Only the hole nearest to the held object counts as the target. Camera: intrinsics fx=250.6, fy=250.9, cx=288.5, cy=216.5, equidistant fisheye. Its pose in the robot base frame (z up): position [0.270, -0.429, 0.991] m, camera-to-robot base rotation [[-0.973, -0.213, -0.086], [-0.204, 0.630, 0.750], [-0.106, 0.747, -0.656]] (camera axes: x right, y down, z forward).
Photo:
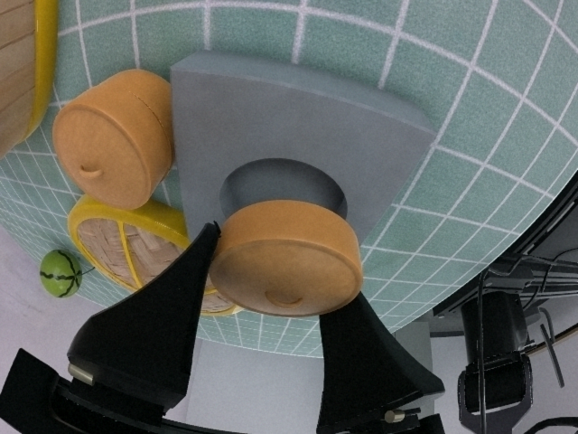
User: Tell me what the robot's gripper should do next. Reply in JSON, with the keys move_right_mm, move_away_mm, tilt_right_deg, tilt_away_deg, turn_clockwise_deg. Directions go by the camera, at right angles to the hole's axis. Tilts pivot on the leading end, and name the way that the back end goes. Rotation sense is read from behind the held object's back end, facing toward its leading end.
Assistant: {"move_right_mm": -5.4, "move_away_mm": -2.5, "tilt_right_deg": -2, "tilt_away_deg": 4, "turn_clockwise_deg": 0}
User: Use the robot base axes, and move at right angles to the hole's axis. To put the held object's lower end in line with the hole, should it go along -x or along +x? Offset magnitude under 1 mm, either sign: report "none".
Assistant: +x
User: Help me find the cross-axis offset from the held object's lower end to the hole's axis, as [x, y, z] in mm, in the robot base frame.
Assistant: [5.6, -1.9, 0.0]
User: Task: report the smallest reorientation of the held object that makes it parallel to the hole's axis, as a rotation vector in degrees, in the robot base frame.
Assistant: [-4, 2, 0]
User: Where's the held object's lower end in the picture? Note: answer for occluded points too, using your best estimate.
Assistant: (287,253)
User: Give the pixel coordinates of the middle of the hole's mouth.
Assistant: (282,211)
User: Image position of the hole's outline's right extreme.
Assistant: (345,221)
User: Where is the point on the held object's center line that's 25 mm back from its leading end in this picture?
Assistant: (283,304)
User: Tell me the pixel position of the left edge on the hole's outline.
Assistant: (219,202)
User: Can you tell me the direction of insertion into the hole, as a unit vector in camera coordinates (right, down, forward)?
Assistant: [0.11, -0.75, 0.66]
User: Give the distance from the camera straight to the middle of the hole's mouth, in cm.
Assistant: 12.1 cm
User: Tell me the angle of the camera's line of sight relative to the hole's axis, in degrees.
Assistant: 48°
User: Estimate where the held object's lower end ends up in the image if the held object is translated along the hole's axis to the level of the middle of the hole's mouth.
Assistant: (292,216)
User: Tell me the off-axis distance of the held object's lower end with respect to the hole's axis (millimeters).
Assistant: 5.9 mm
